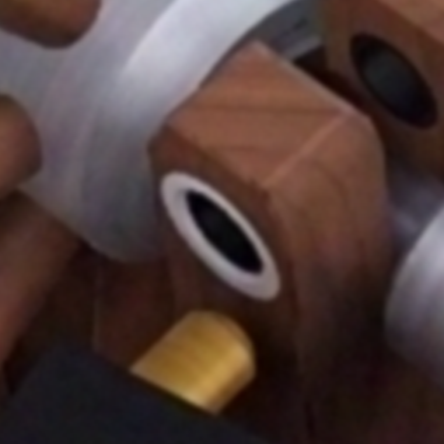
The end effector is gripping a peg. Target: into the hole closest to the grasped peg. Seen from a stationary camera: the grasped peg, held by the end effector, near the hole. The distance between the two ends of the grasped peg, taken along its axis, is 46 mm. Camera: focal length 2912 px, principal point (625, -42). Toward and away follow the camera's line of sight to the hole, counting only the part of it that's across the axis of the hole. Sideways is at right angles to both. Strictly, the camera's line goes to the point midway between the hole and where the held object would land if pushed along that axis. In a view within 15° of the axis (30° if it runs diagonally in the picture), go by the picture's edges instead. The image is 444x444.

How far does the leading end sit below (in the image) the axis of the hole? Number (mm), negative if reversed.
+4.4
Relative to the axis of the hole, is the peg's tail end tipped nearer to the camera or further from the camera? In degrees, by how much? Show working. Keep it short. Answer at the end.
If it were straight, the peg would be seen about 72° from end-on
It's seen about 70° from end-on
Its tail end leans 72 - 70 = 2° nearer to the camera, so its leading end points further from the camera
Final answer: 2 degrees nearer
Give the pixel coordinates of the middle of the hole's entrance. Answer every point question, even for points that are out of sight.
(221, 235)
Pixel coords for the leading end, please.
(231, 334)
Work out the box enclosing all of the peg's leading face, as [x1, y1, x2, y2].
[199, 300, 265, 368]
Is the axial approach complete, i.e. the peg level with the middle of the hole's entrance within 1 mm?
No
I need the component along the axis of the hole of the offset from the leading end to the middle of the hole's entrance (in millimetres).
3.2
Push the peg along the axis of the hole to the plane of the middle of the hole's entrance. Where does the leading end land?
(271, 297)
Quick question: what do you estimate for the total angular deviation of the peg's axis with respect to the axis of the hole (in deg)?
2
